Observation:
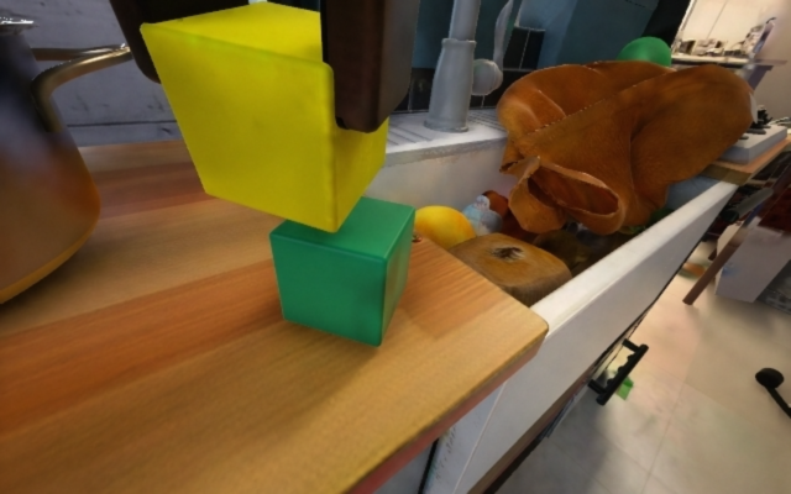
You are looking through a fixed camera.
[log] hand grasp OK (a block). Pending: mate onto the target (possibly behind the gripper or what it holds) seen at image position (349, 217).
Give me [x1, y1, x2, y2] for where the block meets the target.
[60, 0, 480, 420]
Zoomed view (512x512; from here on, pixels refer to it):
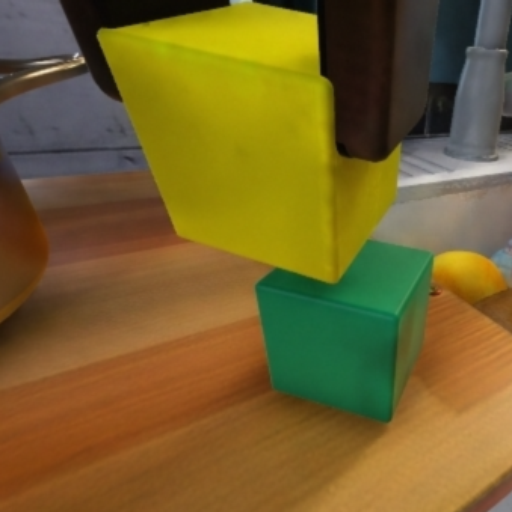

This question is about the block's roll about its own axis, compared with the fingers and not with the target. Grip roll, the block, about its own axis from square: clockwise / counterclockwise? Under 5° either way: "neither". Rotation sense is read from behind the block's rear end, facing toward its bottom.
neither

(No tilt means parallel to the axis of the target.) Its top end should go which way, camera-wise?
Away from the camera.

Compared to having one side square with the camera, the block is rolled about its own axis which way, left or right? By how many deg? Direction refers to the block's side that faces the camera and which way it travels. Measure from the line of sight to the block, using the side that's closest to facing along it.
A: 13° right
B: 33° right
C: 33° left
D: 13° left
C

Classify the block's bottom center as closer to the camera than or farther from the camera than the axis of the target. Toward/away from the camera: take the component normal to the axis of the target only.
closer

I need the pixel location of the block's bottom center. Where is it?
(298, 217)

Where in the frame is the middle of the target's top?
(353, 265)

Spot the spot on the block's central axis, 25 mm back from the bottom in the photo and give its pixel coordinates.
(281, 66)

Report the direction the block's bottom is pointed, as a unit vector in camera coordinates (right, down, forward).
[-0.11, 0.69, 0.71]

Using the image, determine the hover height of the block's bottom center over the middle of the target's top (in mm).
11.1 mm

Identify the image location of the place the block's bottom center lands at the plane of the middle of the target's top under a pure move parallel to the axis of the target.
(303, 268)

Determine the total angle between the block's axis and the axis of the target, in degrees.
12°
